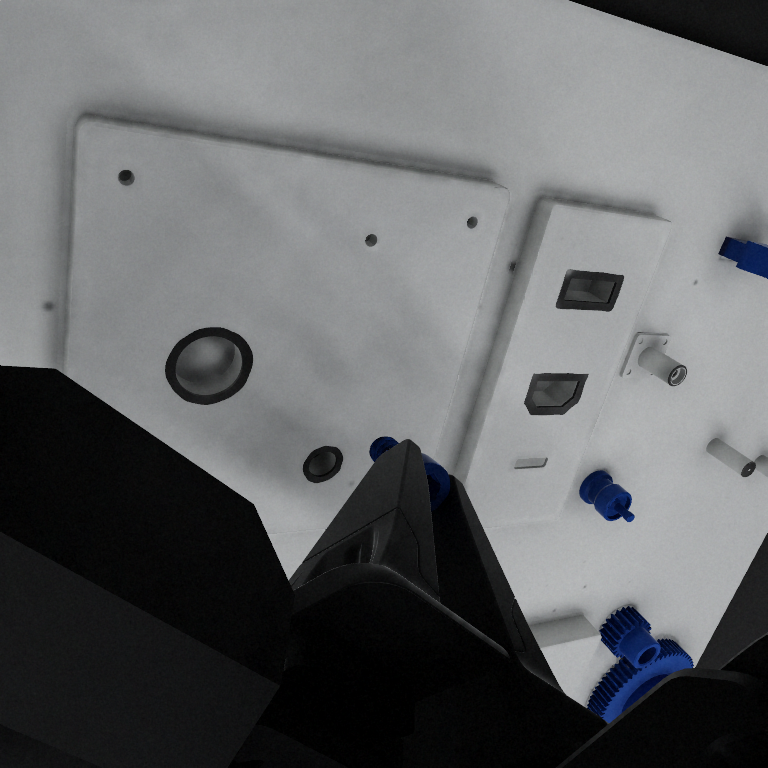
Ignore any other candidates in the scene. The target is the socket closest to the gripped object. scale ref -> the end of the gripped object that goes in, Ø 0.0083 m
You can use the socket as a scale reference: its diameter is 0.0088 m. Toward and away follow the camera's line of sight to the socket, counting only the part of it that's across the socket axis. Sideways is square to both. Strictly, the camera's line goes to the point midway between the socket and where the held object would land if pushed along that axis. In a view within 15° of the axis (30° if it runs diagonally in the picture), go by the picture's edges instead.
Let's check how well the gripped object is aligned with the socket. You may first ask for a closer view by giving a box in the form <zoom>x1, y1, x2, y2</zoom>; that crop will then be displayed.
<zoom>270, 310, 470, 510</zoom>
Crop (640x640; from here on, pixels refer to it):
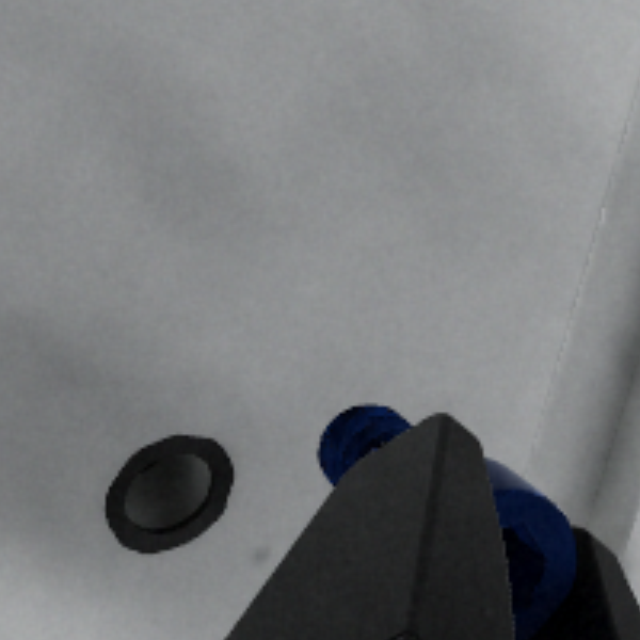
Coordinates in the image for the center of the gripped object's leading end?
(363, 447)
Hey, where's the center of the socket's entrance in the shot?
(169, 494)
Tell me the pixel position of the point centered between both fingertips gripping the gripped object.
(458, 500)
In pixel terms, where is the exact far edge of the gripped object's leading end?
(388, 482)
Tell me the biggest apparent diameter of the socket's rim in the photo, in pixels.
96
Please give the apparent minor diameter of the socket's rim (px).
72
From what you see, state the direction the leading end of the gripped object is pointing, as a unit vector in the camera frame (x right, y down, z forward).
[-0.37, -0.24, 0.90]
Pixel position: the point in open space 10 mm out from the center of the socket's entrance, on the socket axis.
(209, 555)
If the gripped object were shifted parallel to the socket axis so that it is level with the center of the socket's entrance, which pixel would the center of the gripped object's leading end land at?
(279, 342)
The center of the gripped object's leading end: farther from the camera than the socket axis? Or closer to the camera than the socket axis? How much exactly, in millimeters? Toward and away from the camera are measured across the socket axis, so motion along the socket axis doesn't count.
7.1 mm closer
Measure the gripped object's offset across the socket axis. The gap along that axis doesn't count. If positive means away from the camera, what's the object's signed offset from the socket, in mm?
-7.1 mm
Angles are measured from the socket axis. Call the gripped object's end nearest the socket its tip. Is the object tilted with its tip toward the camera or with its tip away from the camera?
It's tilted 14° with its tip away from the camera.
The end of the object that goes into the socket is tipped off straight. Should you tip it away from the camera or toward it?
toward
